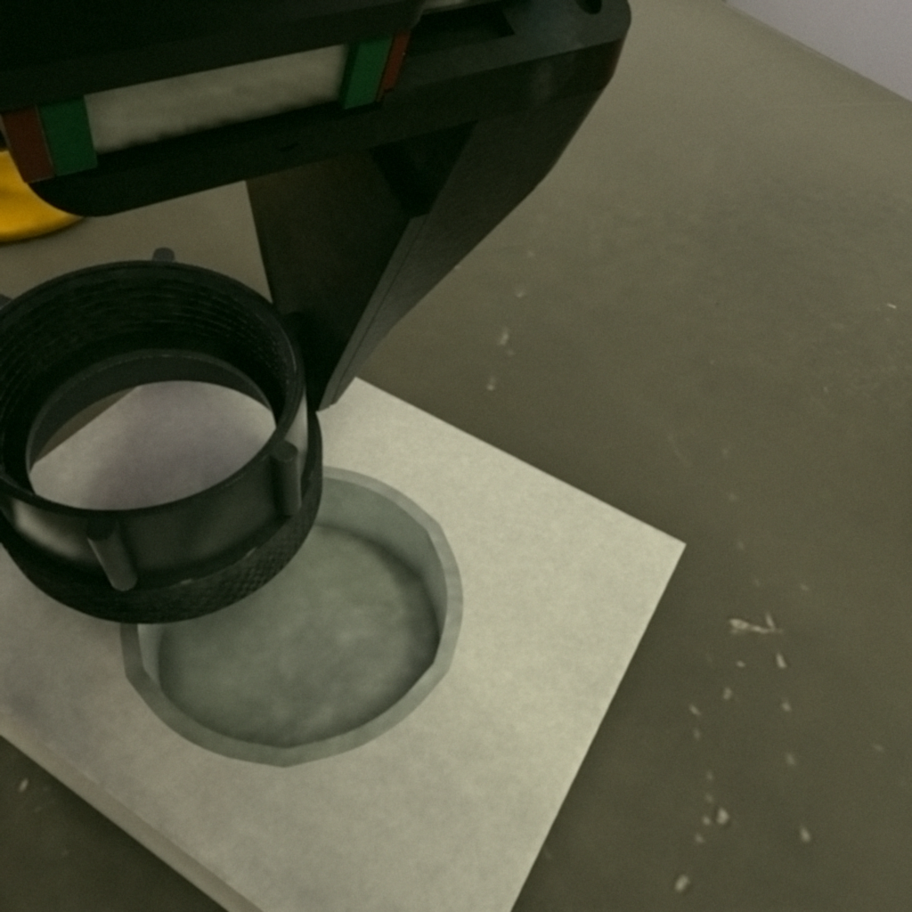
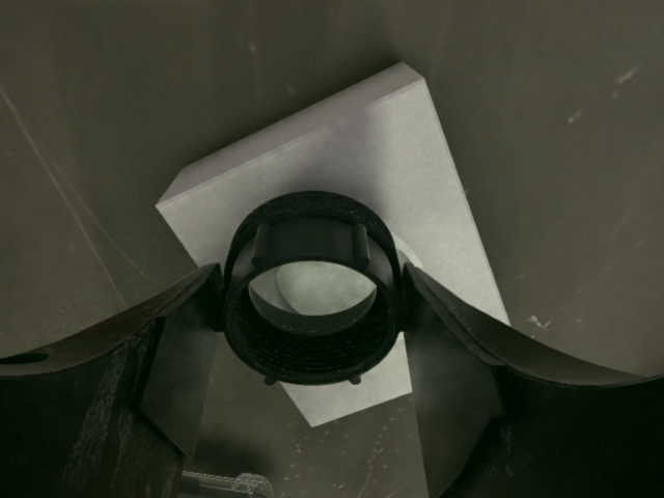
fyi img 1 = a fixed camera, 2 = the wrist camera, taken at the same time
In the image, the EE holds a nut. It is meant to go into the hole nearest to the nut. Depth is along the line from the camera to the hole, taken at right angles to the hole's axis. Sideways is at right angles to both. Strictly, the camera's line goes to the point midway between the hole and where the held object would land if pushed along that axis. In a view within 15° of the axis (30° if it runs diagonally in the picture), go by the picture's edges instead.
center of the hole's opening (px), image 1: [297, 593]
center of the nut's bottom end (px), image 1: [171, 484]
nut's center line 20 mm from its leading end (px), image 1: [152, 420]
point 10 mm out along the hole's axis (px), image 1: [294, 565]
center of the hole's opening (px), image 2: [346, 297]
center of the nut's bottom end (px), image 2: [314, 262]
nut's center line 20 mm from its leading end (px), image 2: [313, 300]
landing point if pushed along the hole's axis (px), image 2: [314, 242]
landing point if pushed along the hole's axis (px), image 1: [185, 529]
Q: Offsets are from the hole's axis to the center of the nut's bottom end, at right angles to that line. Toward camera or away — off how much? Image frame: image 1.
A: 21.0 mm away from the camera.
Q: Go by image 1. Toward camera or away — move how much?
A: 21.0 mm toward the camera.
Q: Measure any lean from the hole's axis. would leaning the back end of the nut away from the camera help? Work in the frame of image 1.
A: yes
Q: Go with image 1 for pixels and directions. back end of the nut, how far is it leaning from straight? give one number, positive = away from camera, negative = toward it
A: -6°
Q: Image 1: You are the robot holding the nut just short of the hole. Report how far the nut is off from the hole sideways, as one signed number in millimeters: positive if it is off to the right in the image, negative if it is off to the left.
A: -18.1 mm
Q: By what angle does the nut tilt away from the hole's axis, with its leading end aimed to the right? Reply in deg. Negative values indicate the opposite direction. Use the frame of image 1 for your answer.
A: 0
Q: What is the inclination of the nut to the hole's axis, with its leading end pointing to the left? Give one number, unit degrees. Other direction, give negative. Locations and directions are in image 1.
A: 0
